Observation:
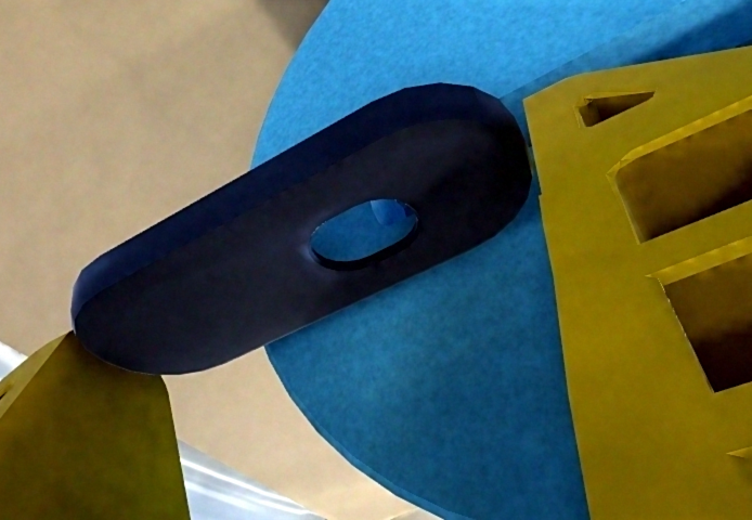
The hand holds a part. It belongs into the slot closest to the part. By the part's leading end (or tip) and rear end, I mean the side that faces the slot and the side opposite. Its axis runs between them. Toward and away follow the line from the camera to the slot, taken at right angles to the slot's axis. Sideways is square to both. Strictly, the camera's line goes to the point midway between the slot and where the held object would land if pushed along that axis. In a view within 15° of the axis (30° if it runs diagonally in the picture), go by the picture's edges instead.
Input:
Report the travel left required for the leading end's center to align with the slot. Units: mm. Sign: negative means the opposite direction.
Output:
-34.2
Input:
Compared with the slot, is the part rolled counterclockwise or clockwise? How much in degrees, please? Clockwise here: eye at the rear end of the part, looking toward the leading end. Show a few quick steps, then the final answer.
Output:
Across its leading end, its midline runs from (193, 367) to (513, 217)
Matched to the slot, that would run from (193, 360) to (516, 224)
So it's rolled about 2° counterclockwise
Answer: Counterclockwise, 2 degrees
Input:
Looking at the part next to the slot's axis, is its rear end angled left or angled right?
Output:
Right
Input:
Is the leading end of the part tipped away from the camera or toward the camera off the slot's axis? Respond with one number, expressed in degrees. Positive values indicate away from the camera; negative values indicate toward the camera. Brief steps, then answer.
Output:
If it were straight, the part would be seen about 39° from end-on
It's seen about 42° from end-on
Its rear end leans 42 - 39 = 3° away from the camera, so its leading end points toward the camera
Answer: -3
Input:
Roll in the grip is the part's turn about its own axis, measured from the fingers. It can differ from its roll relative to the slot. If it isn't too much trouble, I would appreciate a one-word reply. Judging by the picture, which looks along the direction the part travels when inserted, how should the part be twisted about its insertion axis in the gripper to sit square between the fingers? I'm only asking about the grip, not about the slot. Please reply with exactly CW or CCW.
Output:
CW
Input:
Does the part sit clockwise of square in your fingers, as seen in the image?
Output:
No
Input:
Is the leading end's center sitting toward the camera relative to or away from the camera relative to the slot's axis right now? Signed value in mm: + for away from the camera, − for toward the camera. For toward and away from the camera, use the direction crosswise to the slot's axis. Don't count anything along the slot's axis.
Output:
-7.4
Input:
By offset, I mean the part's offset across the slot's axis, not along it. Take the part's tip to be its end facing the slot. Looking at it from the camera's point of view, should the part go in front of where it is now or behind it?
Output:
behind
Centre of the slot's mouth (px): (572, 97)
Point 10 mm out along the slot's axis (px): (546, 44)
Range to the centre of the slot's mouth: 9.0 cm
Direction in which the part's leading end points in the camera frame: [0.51, 0.47, 0.72]
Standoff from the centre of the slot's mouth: 9.7 mm
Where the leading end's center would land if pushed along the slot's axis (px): (382, 326)
